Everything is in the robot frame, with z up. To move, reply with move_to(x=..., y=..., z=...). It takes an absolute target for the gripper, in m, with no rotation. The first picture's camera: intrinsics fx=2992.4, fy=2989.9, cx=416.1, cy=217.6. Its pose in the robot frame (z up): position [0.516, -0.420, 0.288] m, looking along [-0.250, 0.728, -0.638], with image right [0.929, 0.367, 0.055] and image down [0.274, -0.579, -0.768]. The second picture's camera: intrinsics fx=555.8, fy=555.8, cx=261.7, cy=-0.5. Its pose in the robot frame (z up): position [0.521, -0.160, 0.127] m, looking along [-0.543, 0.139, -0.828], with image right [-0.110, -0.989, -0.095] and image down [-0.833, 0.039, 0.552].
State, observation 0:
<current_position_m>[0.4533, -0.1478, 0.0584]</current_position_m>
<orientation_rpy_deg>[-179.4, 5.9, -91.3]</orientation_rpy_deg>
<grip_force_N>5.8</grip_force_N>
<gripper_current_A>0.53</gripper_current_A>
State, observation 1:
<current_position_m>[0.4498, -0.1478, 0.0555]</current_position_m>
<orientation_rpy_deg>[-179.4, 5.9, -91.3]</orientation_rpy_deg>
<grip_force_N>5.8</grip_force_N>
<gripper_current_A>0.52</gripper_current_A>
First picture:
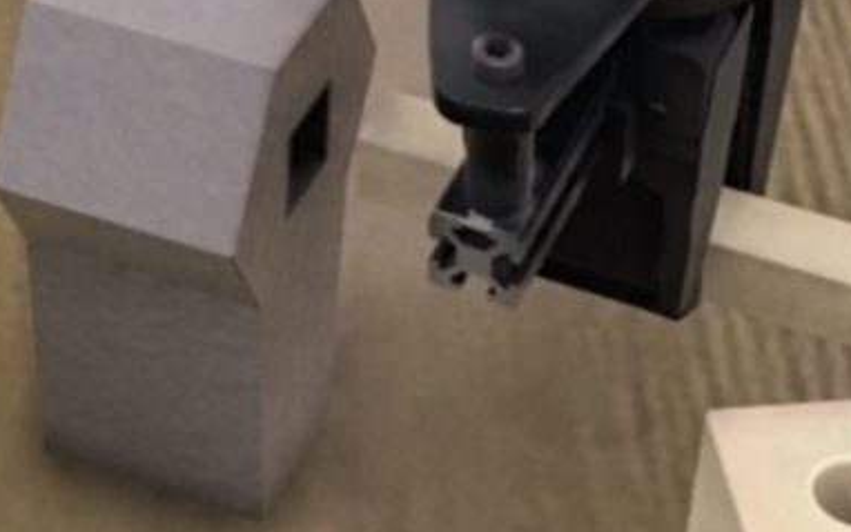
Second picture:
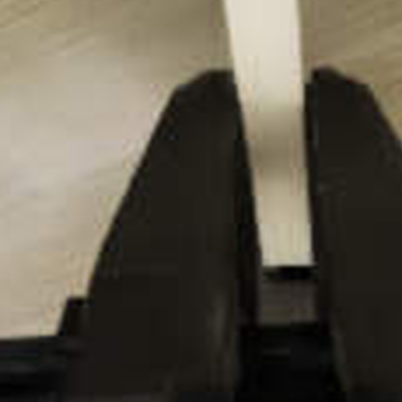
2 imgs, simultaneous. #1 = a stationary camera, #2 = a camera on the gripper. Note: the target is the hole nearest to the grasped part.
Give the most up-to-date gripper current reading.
0.52 A

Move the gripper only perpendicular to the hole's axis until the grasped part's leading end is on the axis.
move_to(x=0.4498, y=-0.1490, z=0.0527)

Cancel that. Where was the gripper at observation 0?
[0.4533, -0.1478, 0.0584]
